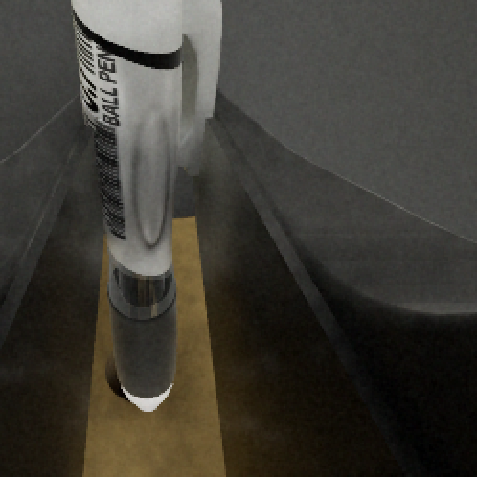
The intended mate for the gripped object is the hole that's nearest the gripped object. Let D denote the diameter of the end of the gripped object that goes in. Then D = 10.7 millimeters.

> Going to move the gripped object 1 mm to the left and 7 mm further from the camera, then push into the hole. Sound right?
Yes. It's already straight, so go ahead.
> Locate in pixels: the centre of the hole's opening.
(137, 369)
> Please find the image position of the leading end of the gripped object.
(147, 402)
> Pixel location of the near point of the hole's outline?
(141, 402)
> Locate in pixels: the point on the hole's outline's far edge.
(133, 338)
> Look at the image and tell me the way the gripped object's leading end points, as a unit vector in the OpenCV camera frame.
[0.02, 0.61, 0.79]
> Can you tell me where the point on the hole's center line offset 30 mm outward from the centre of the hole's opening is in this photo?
(129, 309)
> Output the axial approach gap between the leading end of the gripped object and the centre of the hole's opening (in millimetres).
0
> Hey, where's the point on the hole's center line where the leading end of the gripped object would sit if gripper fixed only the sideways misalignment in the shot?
(137, 369)
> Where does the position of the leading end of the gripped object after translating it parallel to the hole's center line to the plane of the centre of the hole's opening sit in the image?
(147, 402)
